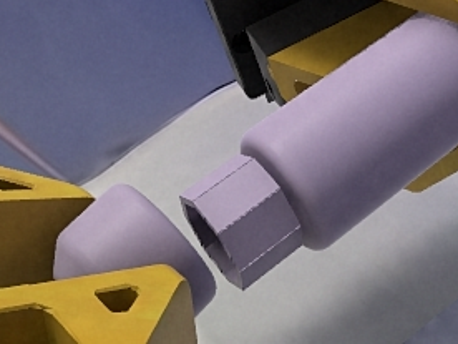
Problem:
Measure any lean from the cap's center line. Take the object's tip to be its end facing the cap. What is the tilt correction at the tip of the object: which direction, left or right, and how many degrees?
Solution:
Right, 9°
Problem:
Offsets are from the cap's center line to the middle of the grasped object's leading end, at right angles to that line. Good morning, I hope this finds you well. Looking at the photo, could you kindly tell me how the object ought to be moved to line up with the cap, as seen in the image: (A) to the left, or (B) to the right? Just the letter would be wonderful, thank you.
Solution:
A
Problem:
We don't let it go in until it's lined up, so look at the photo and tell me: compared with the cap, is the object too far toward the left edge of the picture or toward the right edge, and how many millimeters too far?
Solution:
Toward the right edge, 5 mm
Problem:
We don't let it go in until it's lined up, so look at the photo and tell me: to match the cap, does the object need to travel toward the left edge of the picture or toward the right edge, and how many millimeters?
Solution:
Toward the left edge, 5 mm
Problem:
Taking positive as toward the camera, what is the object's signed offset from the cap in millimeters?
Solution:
-5 mm
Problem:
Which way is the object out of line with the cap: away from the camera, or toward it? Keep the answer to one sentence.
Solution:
It is out of line away from the camera.
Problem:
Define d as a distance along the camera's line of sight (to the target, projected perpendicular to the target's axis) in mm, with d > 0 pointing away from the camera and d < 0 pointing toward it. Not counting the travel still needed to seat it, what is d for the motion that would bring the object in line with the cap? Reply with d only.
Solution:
-5
